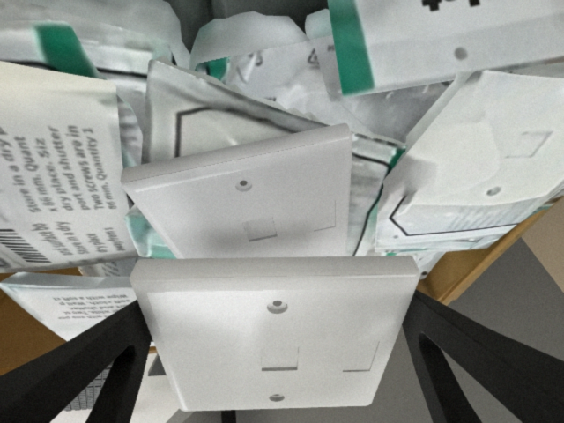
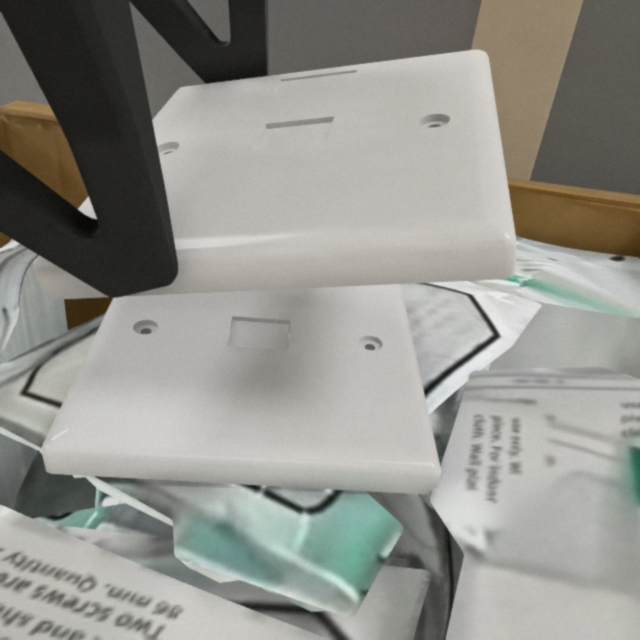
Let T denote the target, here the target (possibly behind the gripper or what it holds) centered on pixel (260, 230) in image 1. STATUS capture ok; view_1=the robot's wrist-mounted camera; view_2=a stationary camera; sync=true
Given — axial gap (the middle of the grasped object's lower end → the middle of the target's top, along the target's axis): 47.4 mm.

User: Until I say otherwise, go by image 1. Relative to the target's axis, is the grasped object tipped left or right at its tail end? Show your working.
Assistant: Leading end at (276, 337)
10 mm back along its center line: (277, 362)
If it were straight, that would be at (280, 364)
The difference has a component of 3.1 px left
At about 2.67 px/mm, that's 3.1 / 2.67 = 1.2 mm
Its tail end leans asin(1.2 / 10) = 7° that way, so its leading end points right
=> Left

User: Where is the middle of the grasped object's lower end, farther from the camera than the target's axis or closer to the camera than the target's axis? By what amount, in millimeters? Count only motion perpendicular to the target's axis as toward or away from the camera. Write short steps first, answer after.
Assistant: Image 1: leading end at (276, 337), target at (260, 230)
Image 2: leading end at (300, 171), target at (259, 331)
Let g be the gap along the axis, d the offset away from image 1's camera, and s the offset to the right in image 1
s ≈ 0.1 mm
In image 1 it looks 43.1 mm out along the axis: 0.81 g + 0.59 d = 43.1
In image 2 it looks 8.1 mm across the axis (right is positive): 0.99 d + 0.14 s = 8.1
Solving: g = 47.3 mm, d = 8.2 mm
=> Farther, 8.2 mm

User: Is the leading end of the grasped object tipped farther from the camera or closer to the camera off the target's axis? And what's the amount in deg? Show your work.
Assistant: Leading end at (276, 337)
10 mm back along its center line: (277, 362)
If it were straight, that would be at (280, 364)
The difference has a component of 1.8 px closer to the camera
At about 0.72 px/mm, that's 1.8 / 0.72 = 2.5 mm
Its tail end leans asin(2.5 / 10) = 14° that way, so its leading end points farther from the camera
=> Farther, 14°

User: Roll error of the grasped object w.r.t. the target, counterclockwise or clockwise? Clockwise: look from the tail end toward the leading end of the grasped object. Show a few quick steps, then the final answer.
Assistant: Across its leading end, its midline runs from (163, 340) to (386, 335)
Matched to the target, that would run from (169, 350) to (389, 324)
So it's rolled about 10° clockwise
=> Clockwise

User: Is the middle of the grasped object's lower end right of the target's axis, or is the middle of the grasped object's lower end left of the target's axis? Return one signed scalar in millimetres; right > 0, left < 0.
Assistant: +0.1

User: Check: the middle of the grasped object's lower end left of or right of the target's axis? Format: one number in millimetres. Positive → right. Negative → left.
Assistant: +0.1
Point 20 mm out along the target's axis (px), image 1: (265, 267)
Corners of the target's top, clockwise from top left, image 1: (124, 188), (352, 139), (347, 257), (200, 288)
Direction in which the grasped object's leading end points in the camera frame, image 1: [-0.03, -0.59, 0.80]
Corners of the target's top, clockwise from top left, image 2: (137, 247), (394, 265), (438, 455), (45, 434)
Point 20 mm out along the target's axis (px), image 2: (261, 269)
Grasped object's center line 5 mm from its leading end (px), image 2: (296, 151)
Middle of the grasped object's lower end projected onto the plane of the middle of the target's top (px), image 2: (288, 335)
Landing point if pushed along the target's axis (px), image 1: (261, 240)
